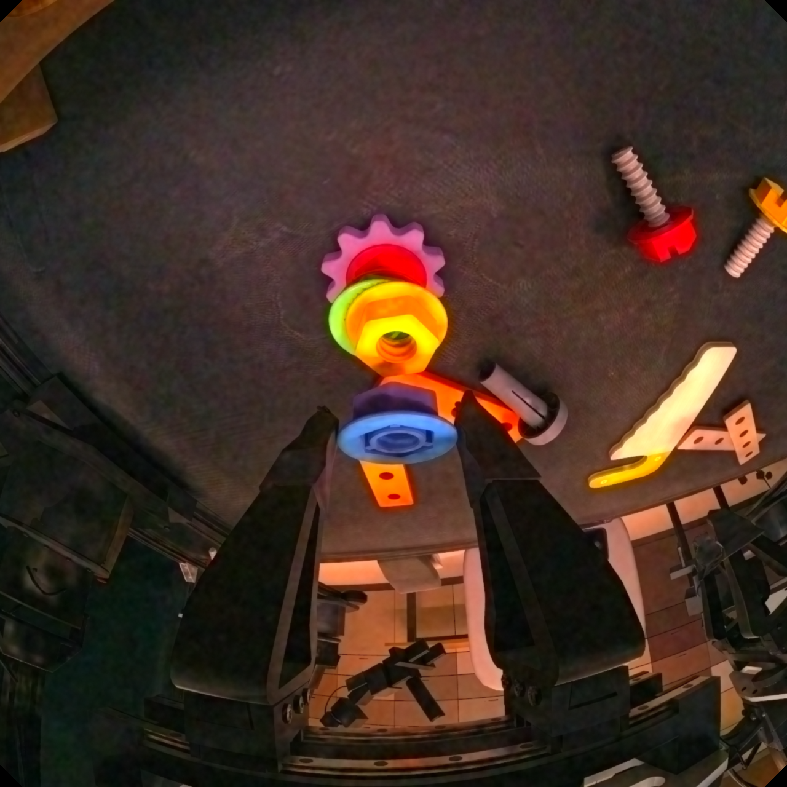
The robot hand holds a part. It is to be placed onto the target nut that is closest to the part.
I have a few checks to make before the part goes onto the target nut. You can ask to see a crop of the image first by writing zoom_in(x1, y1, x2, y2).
zoom_in(300, 260, 490, 450)
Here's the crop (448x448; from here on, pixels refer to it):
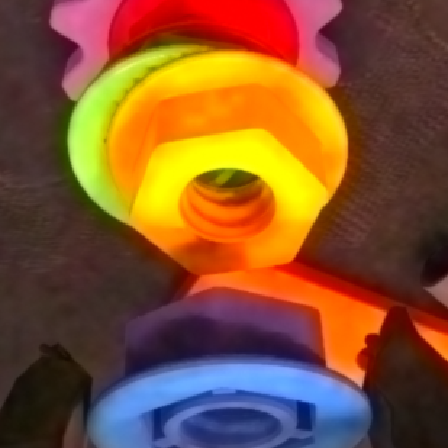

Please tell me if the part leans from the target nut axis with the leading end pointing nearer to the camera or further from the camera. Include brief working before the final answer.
Leading end at (226, 342)
10 mm back along its center line: (229, 414)
If it were straight, that would be at (226, 405)
The difference has a component of 9.5 px further from the camera
At about 4.87 px/mm, that's 9.5 / 4.87 = 2.0 mm
Its rear end leans asin(2.0 / 10) = 12° that way, so its leading end points nearer to the camera
Final answer: Nearer

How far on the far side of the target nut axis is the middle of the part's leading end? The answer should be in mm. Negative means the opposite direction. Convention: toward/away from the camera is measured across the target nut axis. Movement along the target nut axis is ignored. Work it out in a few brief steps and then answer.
Leading end at (226, 342), target nut at (227, 207)
Gap along the axis ≈ 15.3 mm
Pushed straight on, it lands at (226, 259)
Its miss has a component of 52.4 px further from the camera
Scale that way ≈ 5.45 px/mm
Offset = 52.4 / 5.45 = 9.6 mm
Final answer: 9.6

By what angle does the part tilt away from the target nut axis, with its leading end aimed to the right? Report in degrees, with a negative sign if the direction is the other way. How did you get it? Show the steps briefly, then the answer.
Leading end at (226, 342)
10 mm back along its center line: (229, 414)
If it were straight, that would be at (226, 405)
The difference has a component of 2.6 px to the right
At about 8.24 px/mm, that's 2.6 / 8.24 = 0.3 mm
Its rear end leans asin(0.3 / 10) = 2° that way, so its leading end points to the left
Final answer: -2

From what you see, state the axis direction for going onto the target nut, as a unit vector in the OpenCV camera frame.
[0.00, -0.74, 0.68]

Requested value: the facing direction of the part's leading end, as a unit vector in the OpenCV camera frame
[-0.03, -0.85, 0.52]

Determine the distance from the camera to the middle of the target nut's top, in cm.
11.6 cm
